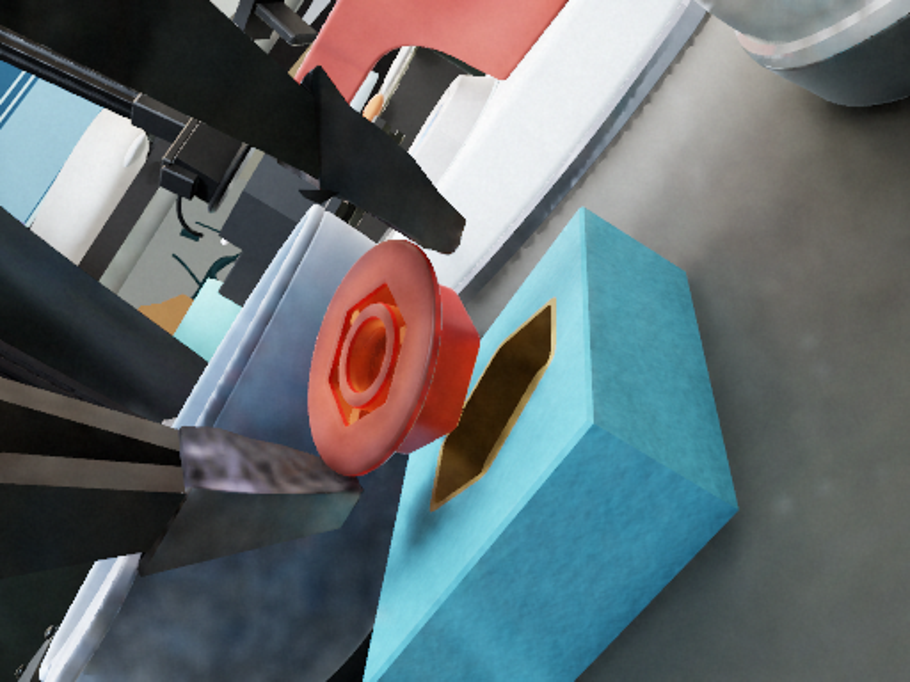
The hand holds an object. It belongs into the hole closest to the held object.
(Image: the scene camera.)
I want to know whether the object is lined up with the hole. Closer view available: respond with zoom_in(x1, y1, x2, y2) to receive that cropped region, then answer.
zoom_in(300, 210, 650, 560)
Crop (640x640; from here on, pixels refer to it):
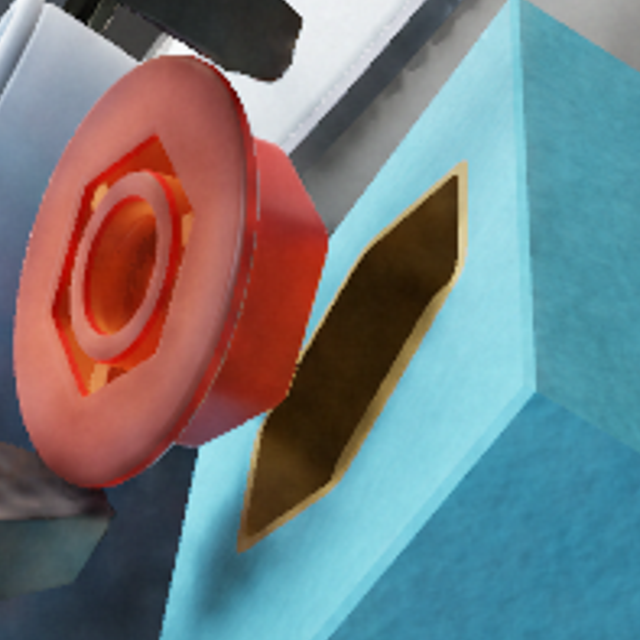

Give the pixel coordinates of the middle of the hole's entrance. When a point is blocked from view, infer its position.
(351, 355)

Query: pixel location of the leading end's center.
(239, 296)

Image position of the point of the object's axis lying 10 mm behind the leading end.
(140, 270)

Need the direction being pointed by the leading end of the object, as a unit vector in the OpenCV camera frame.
[0.82, 0.23, 0.53]

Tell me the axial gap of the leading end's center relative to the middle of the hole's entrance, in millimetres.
7.7 mm

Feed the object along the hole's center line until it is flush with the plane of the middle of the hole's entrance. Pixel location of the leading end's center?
(314, 340)

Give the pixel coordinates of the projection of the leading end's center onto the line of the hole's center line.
(271, 307)

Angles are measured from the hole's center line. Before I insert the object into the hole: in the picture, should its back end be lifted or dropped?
Lifted

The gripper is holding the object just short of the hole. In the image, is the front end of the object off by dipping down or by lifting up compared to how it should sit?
up

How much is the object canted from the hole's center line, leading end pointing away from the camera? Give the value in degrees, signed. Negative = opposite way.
21

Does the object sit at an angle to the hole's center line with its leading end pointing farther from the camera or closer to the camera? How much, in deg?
Farther, 21°

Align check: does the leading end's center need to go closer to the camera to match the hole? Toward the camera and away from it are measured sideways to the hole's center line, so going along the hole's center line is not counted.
Yes

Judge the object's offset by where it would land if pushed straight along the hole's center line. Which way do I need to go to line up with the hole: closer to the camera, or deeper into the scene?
Closer to the camera.
